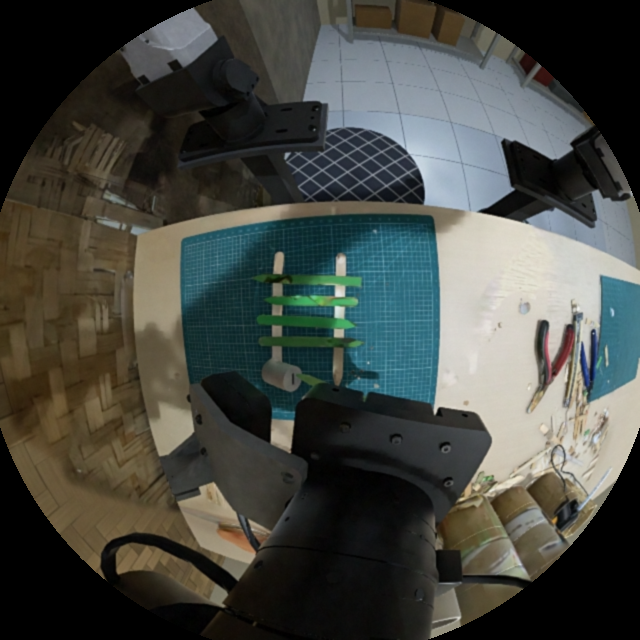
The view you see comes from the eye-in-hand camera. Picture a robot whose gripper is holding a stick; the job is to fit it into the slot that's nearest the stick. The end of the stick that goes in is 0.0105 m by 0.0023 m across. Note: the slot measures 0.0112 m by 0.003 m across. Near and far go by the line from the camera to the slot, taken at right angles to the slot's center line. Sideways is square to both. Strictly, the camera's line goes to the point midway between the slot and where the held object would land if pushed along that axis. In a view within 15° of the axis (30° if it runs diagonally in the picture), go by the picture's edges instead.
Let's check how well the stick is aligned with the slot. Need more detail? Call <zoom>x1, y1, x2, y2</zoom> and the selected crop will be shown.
<zoom>250, 330, 350, 430</zoom>
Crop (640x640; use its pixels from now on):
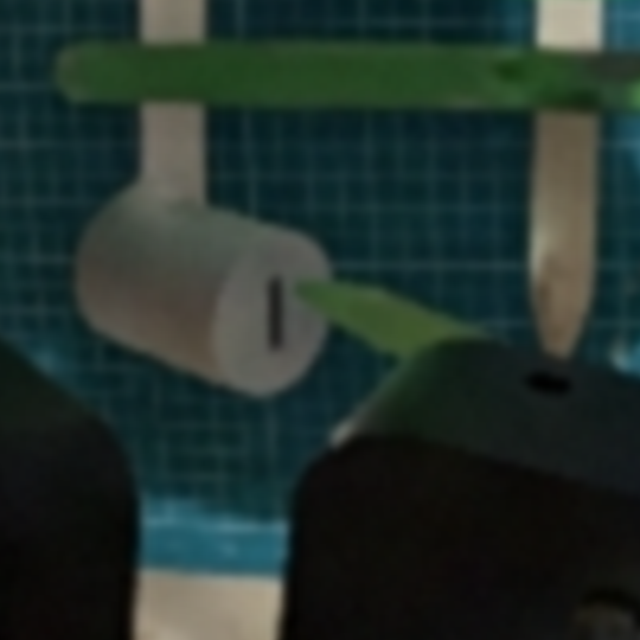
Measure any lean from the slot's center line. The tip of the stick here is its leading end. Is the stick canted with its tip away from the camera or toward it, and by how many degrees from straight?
Tip toward the camera, 10°
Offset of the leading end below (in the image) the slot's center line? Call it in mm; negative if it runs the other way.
-5
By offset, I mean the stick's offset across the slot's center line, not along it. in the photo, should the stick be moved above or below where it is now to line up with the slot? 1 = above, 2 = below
2
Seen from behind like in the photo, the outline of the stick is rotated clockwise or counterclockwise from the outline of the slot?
counterclockwise
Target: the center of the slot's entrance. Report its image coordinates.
x=275, y=314
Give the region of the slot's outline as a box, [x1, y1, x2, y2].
[267, 274, 283, 354]
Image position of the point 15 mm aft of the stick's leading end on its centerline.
x=383, y=321
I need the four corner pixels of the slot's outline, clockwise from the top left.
x=267, y=279, x=283, y=274, x=283, y=348, x=268, y=354
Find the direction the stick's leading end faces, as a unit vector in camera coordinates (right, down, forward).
[-0.84, -0.20, 0.50]
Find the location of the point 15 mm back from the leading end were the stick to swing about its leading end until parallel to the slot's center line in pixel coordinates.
x=375, y=311
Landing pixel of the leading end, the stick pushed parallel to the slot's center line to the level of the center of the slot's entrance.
x=286, y=282
